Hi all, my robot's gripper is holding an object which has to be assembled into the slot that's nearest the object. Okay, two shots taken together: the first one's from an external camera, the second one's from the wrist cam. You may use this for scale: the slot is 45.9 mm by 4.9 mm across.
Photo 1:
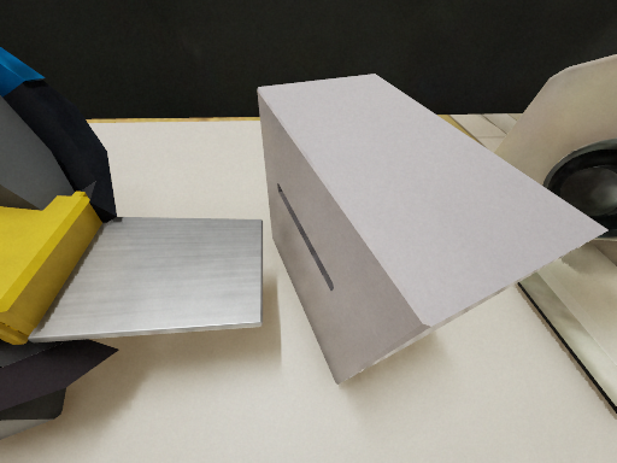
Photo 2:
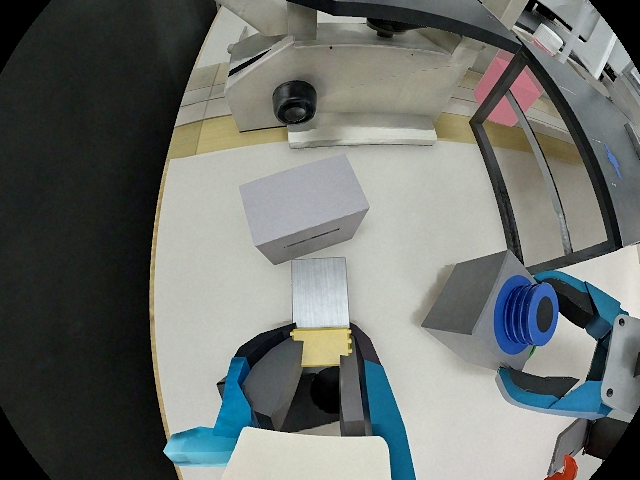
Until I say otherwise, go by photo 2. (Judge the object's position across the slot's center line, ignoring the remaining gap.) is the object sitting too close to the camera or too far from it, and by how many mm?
too far from the camera, 13 mm
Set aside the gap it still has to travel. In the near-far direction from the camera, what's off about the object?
It's too far from the camera.
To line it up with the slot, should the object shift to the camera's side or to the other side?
the camera's side
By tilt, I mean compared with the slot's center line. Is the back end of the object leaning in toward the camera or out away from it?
toward
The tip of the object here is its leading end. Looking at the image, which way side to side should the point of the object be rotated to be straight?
Left
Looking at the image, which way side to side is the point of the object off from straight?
Right
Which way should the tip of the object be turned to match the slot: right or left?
Left
